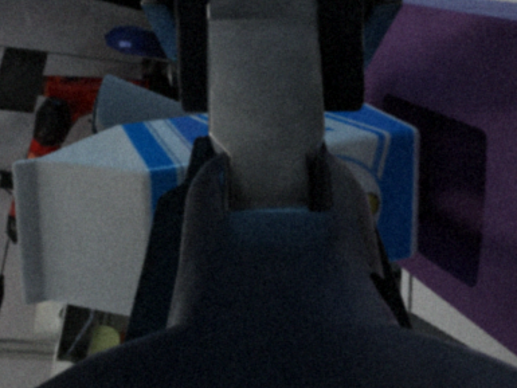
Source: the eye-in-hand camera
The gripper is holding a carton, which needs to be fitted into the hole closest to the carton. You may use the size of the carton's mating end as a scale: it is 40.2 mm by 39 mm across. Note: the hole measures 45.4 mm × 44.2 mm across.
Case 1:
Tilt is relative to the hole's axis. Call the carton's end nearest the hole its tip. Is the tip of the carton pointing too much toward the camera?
Yes

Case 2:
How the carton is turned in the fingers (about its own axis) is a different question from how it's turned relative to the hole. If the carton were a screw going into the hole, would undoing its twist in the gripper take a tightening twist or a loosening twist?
It would take a loosening twist of 5 degrees.

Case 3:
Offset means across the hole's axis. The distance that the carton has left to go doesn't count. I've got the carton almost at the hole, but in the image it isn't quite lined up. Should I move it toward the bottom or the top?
bottom

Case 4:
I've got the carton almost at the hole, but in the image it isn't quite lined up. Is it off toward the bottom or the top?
top

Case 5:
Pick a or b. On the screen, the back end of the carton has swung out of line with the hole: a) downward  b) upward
a

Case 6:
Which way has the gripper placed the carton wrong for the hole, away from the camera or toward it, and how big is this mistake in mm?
Away from the camera, 10.9 mm.
